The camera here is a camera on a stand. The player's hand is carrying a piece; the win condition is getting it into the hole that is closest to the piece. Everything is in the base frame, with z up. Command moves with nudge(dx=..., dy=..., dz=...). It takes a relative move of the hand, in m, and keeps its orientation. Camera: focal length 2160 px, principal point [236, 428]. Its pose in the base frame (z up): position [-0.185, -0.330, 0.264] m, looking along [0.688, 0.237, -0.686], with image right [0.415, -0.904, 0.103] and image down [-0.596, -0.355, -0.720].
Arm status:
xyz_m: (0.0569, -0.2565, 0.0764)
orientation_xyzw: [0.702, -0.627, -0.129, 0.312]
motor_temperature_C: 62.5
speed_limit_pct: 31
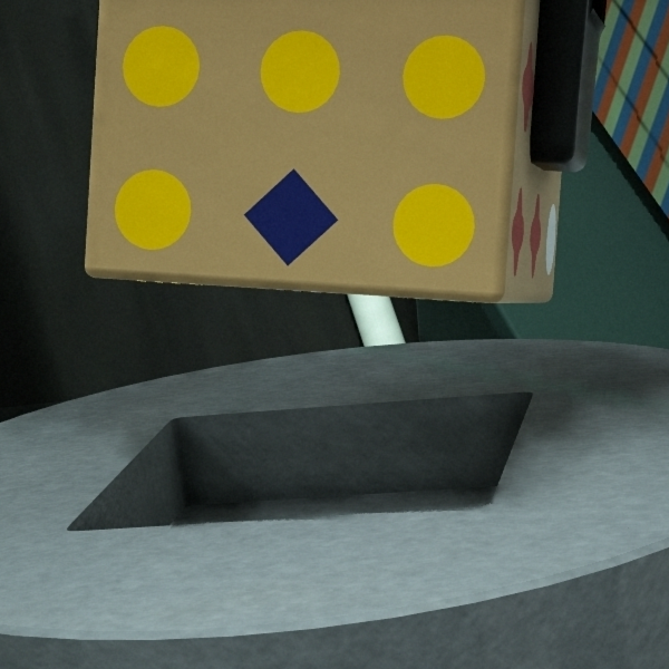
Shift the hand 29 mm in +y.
nudge(dx=0.0000, dy=0.0290, dz=0.0000)
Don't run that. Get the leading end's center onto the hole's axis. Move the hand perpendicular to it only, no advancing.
nudge(dx=0.0013, dy=0.0066, dz=-0.0037)
